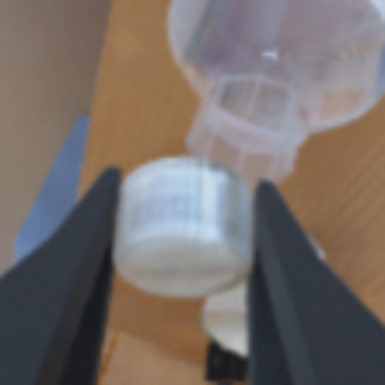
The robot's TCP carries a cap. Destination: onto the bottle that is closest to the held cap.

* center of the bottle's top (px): (237, 159)
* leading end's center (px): (186, 192)
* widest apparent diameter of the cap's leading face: 124 px
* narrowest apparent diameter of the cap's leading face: 70 px
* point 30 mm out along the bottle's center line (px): (199, 275)
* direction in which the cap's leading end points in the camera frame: [-0.01, -0.82, 0.57]
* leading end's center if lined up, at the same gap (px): (227, 189)
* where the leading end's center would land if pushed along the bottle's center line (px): (196, 163)
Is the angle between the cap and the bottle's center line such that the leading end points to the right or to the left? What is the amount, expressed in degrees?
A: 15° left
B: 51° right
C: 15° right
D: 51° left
A
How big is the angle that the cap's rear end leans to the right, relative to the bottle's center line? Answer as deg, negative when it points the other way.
+15
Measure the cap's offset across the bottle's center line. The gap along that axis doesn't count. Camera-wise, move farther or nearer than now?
Nearer
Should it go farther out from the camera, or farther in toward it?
Farther in toward the camera, 6.3 mm.
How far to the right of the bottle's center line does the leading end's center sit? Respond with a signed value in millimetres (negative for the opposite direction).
-8.2
